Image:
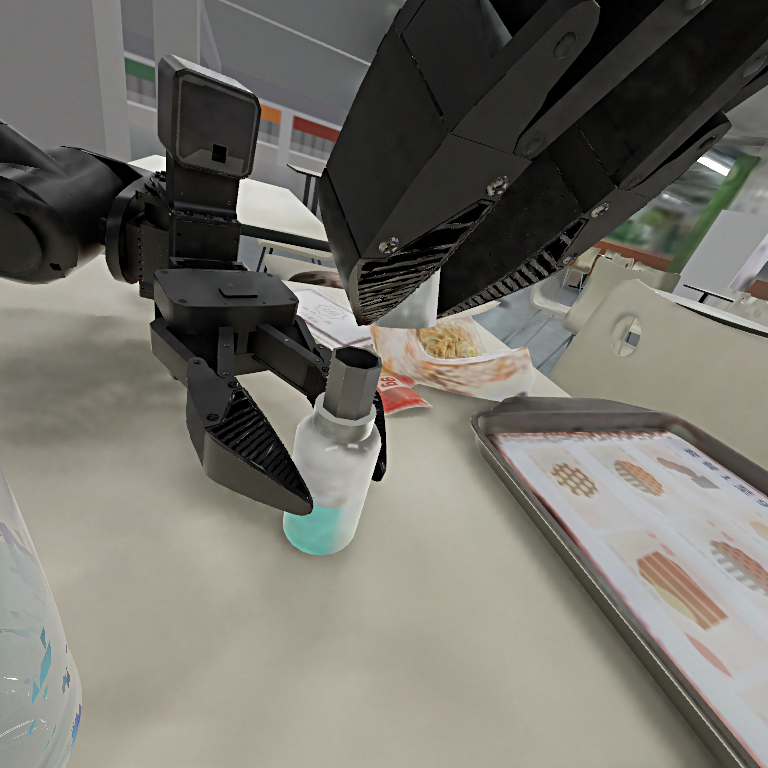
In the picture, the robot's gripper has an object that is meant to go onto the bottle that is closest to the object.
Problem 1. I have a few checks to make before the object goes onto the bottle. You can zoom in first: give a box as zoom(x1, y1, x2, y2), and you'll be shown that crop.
zoom(280, 230, 490, 440)
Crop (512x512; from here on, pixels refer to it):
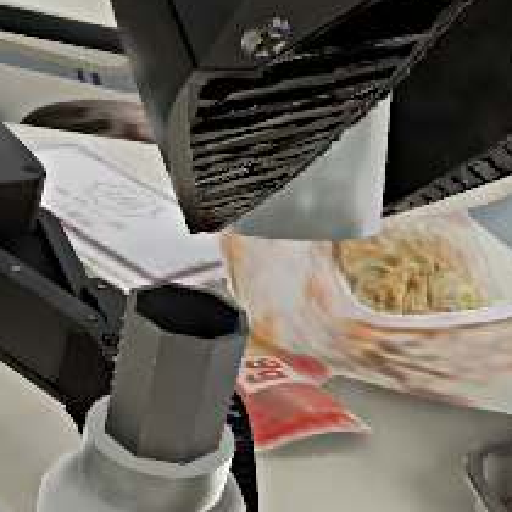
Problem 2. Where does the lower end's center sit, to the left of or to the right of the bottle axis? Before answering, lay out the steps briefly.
Lower end at [294, 226], bottle at [188, 310]
Gap along the axis ≈ 17.9 mm
Pushed straight on, it lands at [267, 324]
Its miss has a component of 80.7 px right
Scale that way ≈ 5.99 px/mm
Offset = 80.7 / 5.99 = 13.5 mm
Answer: Right
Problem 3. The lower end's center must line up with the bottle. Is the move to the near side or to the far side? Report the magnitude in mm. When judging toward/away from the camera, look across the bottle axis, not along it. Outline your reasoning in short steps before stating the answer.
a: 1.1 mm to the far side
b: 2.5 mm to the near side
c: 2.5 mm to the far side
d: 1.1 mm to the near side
Lower end at [294, 226], bottle at [188, 310]
Gap along the axis ≈ 17.9 mm
Pushed straight on, it lands at [267, 324]
Its miss has a component of 6.6 px to the far side
Scale that way ≈ 2.6 px/mm
Offset = 6.6 / 2.6 = 2.5 mm
Answer: b
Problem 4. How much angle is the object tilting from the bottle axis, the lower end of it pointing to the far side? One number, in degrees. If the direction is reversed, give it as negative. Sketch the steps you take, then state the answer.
If it were straight, the object would be seen about 71° from end-on
It's seen about 81° from end-on
Its back end leans 81 - 71 = 10° to the far side, so its lower end points to the near side
Answer: -10
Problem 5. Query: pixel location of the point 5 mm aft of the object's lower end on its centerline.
[296, 194]
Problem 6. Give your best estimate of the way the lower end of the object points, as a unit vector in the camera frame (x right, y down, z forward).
[-0.03, 0.95, 0.32]
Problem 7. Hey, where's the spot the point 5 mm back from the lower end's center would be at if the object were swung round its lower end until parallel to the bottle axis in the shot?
[302, 196]
